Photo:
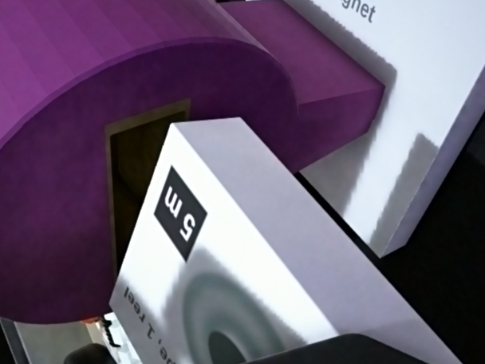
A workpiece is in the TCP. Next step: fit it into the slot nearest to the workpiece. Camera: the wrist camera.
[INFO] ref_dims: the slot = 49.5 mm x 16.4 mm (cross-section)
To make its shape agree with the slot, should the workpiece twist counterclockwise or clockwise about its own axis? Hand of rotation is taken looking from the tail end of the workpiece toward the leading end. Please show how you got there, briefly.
Across its leading end, its midline runs from [133, 223] to [198, 210]
Matched to the slot, that would run from [132, 231] to [200, 203]
So it's rolled about 17° clockwise
So: counterclockwise

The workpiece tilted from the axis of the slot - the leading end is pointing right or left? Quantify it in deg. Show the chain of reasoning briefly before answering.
Leading end at [167, 217]
30 mm back along its center line: [252, 339]
If it were straight, that would be at [252, 339]
The difference has a component of 0.5 px left
At about 5.87 px/mm, that's 0.5 / 5.87 = 0.1 mm
Its tail end leans asin(0.1 / 30) = 0° that way
So: 0°

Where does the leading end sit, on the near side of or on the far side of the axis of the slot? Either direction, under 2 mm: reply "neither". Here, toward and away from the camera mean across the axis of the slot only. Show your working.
Leading end at [167, 217], slot at [146, 204]
Gap along the axis ≈ 11.6 mm
Pushed straight in, it lands at [140, 178]
Its miss has a component of 24.9 px to the near side
Scale that way ≈ 2.66 px/mm
Offset = 24.9 / 2.66 = 9.4 mm
So: near side
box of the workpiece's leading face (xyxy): [105, 115, 241, 302]
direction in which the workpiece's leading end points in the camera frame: [-0.50, -0.66, 0.55]
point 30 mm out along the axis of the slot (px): [219, 310]
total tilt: 1°
